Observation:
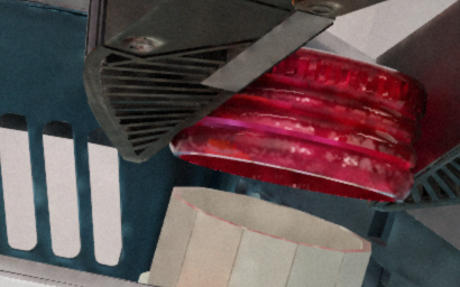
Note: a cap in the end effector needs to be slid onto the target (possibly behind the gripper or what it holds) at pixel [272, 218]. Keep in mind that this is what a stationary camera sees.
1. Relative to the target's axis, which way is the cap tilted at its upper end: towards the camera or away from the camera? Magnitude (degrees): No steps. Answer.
Away, 12 degrees
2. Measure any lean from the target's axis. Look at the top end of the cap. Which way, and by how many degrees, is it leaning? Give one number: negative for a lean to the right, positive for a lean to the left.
+4°
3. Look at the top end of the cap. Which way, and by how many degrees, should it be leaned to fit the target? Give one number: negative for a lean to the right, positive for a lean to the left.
-4°
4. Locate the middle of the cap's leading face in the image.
(287, 179)
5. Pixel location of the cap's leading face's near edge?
(287, 172)
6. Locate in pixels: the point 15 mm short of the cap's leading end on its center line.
(306, 86)
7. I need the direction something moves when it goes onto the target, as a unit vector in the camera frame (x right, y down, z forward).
[-0.28, 0.94, 0.17]
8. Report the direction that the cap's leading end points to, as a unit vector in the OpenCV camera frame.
[-0.20, 0.98, -0.04]
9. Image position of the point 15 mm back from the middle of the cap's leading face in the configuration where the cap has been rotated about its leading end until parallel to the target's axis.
(313, 88)
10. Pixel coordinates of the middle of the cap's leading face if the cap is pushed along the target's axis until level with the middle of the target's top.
(275, 219)
